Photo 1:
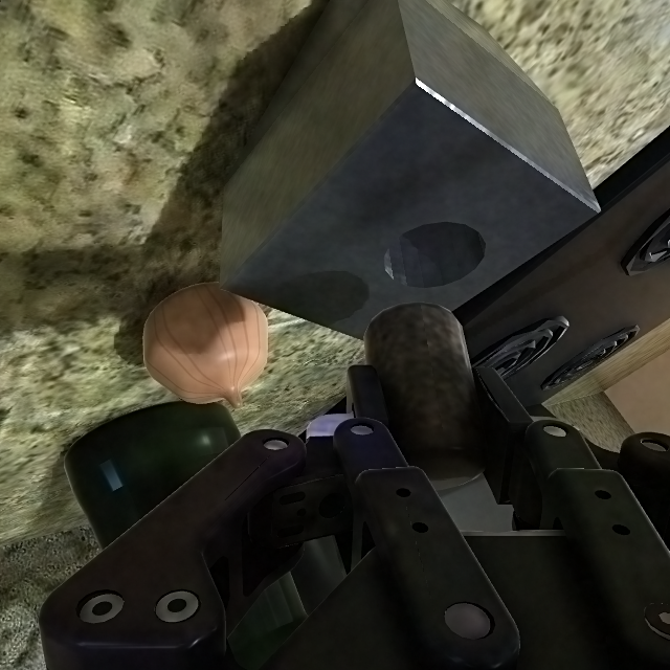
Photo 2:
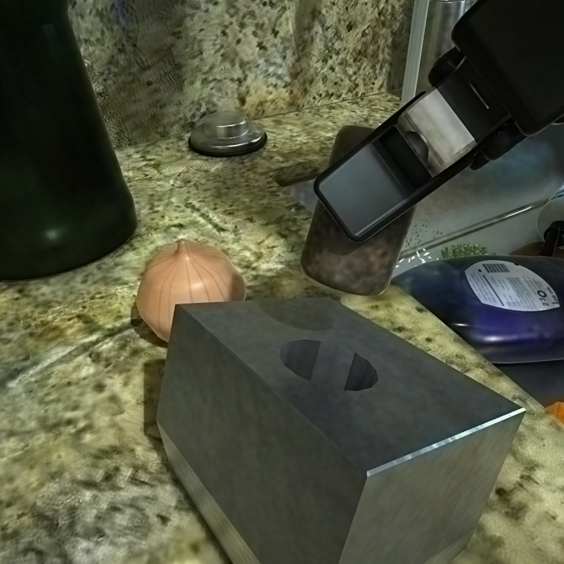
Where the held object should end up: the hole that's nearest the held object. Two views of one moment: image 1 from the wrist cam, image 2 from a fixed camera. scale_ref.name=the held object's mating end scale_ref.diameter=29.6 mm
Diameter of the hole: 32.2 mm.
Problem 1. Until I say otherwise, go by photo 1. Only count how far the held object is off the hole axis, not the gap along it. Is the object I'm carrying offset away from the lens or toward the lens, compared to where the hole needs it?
It's offset away from the lens.
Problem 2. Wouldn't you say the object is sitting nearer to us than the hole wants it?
No
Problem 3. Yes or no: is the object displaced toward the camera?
No
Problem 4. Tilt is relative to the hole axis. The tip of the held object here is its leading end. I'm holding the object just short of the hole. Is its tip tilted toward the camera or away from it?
Away from the camera.
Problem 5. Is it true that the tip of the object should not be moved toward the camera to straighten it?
No
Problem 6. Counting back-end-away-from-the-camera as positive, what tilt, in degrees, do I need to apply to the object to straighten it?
2.5 degrees
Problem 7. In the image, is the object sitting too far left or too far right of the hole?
Left
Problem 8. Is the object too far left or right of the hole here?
left
